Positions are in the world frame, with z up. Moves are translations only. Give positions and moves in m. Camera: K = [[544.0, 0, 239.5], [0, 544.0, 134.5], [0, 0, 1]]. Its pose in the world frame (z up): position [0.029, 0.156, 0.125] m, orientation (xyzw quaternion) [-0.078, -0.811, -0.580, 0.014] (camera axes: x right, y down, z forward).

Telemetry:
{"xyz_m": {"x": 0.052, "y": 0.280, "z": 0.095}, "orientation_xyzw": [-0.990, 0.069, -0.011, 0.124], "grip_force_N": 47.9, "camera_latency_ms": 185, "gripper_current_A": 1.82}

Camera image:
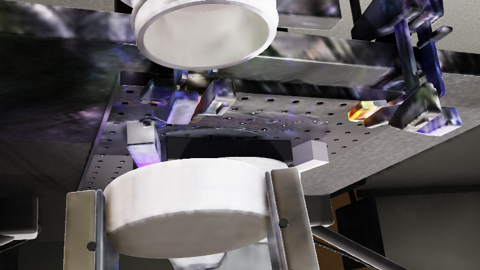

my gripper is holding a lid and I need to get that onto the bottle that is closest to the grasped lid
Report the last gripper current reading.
1.82 A
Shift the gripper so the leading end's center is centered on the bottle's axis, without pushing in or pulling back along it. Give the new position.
{"x": 0.043, "y": 0.274, "z": 0.095}
